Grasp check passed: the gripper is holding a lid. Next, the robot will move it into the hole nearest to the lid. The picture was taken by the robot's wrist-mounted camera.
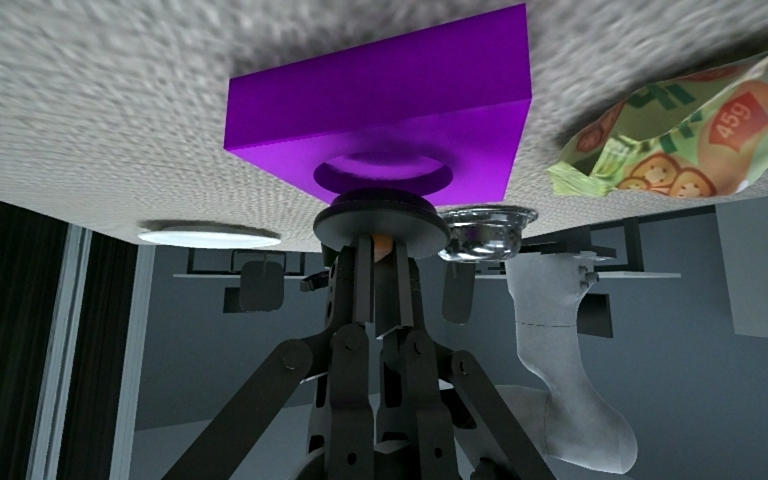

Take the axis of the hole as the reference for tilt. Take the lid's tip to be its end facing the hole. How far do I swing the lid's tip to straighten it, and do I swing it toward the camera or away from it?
12.9°, toward the camera
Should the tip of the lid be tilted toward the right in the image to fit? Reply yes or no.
no
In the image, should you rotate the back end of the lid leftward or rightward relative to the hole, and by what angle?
Rightward, 3.8°
